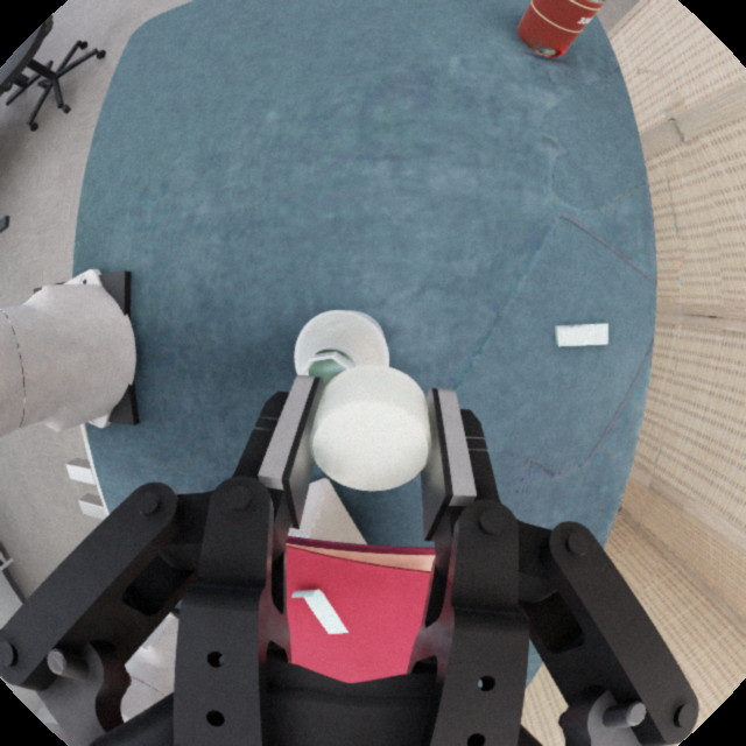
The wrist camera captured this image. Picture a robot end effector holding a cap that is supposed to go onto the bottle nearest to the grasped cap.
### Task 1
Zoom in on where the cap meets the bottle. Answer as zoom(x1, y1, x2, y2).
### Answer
zoom(240, 280, 530, 570)
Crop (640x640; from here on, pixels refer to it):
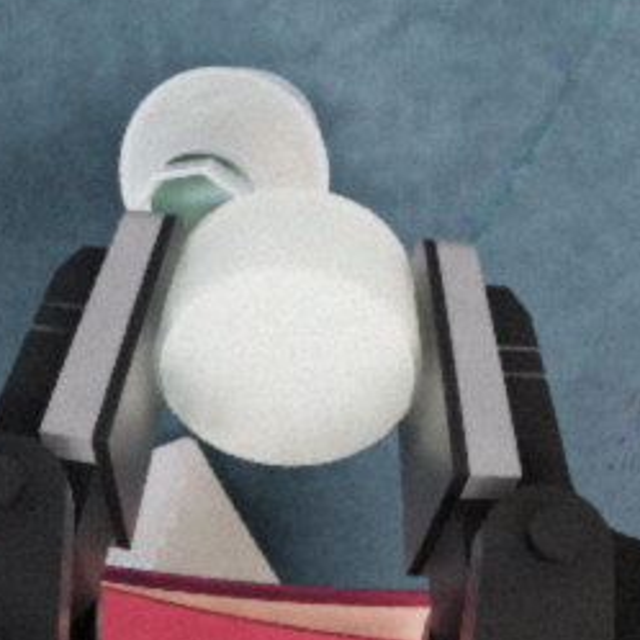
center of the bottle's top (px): (188, 230)
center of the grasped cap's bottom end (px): (292, 294)
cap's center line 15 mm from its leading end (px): (287, 370)
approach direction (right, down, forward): [0.01, -0.18, 0.98]
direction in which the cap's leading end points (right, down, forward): [0.04, -0.48, 0.88]
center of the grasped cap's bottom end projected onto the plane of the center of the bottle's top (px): (296, 218)

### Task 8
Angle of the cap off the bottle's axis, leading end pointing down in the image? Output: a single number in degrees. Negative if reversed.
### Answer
-17.9

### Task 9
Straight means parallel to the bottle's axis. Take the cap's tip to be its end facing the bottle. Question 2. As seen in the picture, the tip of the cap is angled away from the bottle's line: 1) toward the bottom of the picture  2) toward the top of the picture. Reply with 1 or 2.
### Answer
2

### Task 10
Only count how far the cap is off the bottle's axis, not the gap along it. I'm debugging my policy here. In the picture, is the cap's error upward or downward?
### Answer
Upward

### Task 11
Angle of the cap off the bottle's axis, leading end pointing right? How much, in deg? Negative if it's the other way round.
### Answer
1.6
